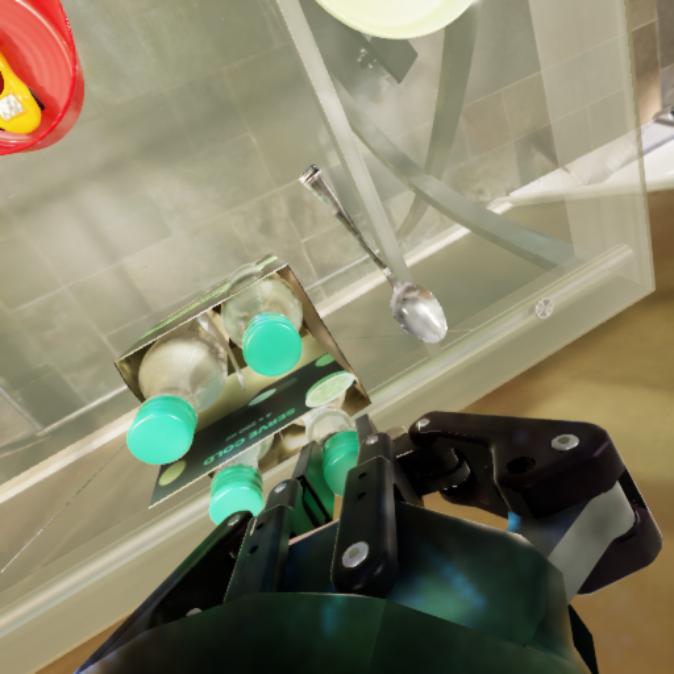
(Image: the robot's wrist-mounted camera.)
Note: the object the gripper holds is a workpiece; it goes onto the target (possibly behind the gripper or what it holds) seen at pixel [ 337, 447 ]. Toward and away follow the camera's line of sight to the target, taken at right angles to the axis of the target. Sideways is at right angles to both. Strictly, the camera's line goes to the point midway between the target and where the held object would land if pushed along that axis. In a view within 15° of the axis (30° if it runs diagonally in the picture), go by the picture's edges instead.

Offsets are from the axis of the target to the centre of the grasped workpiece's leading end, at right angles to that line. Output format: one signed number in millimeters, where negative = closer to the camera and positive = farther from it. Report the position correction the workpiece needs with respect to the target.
-2.1
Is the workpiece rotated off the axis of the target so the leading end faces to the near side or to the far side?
Far side
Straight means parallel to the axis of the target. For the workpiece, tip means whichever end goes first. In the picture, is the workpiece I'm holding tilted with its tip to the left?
No
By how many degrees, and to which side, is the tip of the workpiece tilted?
9° to the right
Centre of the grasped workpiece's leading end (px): x=347, y=453
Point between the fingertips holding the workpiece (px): x=344, y=446
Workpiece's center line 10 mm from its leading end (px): x=350, y=466
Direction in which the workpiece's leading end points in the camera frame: [-0.09, -0.28, 0.96]
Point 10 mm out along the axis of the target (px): x=342, y=459
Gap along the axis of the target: 5.1 mm
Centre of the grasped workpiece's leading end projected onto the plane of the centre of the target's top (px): x=344, y=447
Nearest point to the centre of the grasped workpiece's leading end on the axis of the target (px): x=339, y=453
